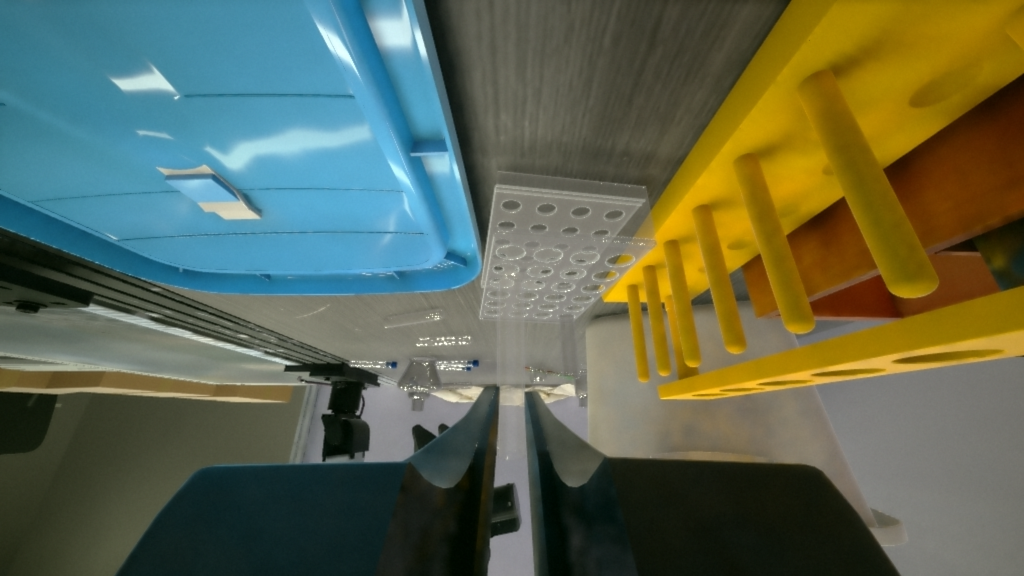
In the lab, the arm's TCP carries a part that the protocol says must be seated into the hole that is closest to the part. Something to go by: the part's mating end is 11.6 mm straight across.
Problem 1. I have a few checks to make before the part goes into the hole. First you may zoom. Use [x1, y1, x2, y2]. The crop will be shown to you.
[410, 170, 590, 350]
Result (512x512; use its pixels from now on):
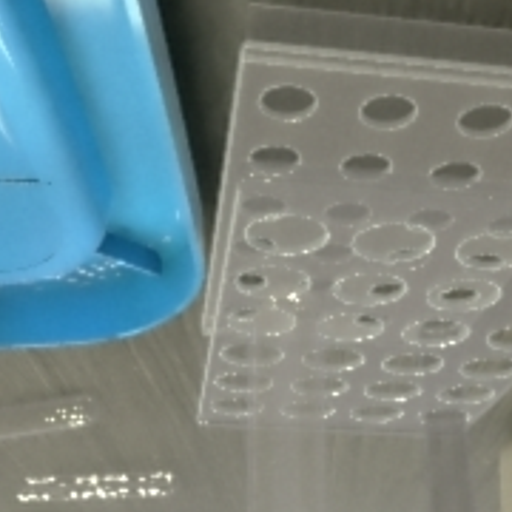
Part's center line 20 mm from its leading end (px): (286, 409)
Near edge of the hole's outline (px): (286, 215)
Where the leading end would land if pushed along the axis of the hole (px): (286, 217)
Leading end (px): (285, 283)
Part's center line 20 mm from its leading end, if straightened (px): (284, 403)

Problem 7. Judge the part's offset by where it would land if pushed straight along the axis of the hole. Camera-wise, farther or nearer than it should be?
Nearer
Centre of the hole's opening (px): (286, 236)
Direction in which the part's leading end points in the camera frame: [-0.01, -0.98, 0.18]

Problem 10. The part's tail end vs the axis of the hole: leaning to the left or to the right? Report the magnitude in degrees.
Right, 1°

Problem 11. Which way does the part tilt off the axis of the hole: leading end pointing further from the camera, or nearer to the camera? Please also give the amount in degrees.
Nearer, 12°
